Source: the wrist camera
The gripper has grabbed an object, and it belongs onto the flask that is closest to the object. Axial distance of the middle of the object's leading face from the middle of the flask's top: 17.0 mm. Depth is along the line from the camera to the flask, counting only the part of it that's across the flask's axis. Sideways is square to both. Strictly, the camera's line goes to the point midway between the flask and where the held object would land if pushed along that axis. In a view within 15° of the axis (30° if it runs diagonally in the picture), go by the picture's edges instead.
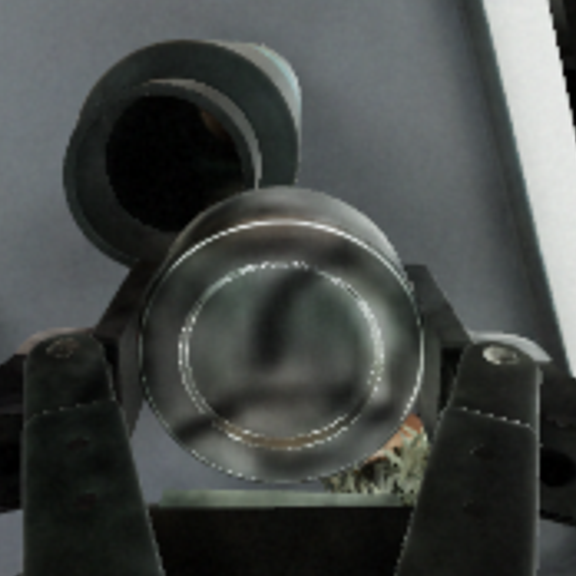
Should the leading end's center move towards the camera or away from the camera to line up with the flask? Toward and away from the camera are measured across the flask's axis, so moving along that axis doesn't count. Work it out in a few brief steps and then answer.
Leading end at [281, 306], flask at [158, 180]
Gap along the axis ≈ 17.0 mm
Pushed straight on, it lands at [283, 278]
Its miss has a component of 41.5 px away from the camera
Scale that way ≈ 3.83 px/mm
Offset = 41.5 / 3.83 = 10.8 mm
Final answer: towards

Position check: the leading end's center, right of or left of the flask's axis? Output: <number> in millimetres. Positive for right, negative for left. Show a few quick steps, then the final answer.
Leading end at [281, 306], flask at [158, 180]
Gap along the axis ≈ 17.0 mm
Pushed straight on, it lands at [283, 278]
Its miss has a component of 153.7 px right
Scale that way ≈ 3.97 px/mm
Offset = 153.7 / 3.97 = 38.7 mm
Final answer: 38.7
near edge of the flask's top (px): [194, 90]
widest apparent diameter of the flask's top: 196 px
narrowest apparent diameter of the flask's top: 187 px
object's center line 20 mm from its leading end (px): [280, 353]
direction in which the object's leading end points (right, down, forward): [0.02, -0.18, 0.98]
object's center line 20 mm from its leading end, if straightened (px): [278, 349]
